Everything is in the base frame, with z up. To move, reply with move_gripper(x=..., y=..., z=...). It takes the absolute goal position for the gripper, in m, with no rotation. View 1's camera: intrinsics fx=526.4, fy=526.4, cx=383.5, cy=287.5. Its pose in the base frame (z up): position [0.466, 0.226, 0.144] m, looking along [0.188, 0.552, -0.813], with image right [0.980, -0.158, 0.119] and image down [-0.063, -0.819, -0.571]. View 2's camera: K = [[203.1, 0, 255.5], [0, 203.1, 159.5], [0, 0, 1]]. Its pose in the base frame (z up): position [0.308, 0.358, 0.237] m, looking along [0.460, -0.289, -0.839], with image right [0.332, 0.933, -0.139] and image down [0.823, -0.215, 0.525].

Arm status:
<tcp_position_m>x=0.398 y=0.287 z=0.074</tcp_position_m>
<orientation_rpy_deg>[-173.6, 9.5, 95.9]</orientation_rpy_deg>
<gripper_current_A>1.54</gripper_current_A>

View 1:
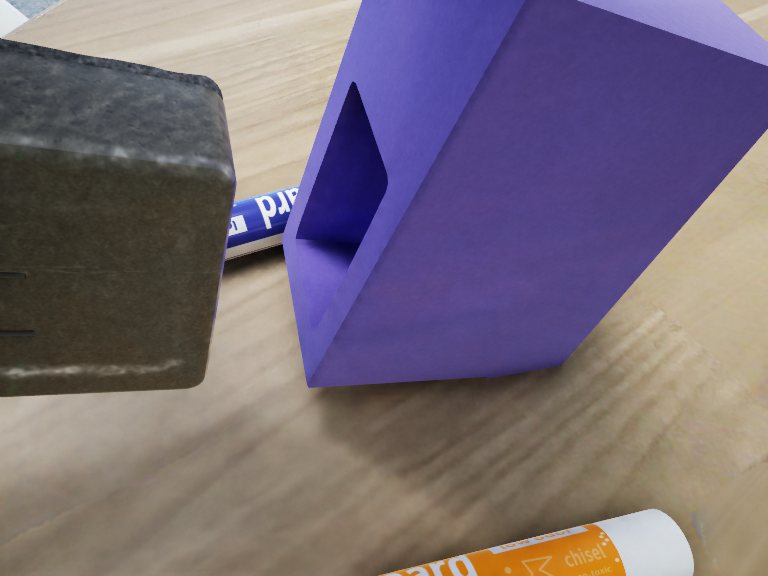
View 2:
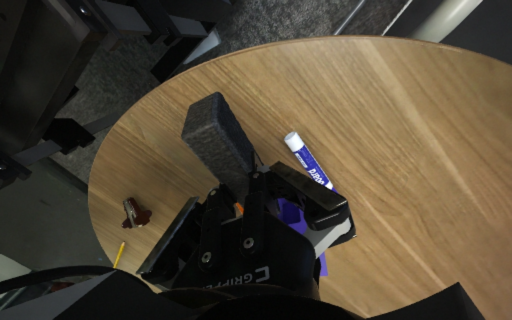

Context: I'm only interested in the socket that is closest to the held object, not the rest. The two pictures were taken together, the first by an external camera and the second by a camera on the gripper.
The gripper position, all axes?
x=0.398 y=0.287 z=0.074
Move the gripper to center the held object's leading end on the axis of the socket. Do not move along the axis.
move_gripper(x=0.395, y=0.302, z=0.068)
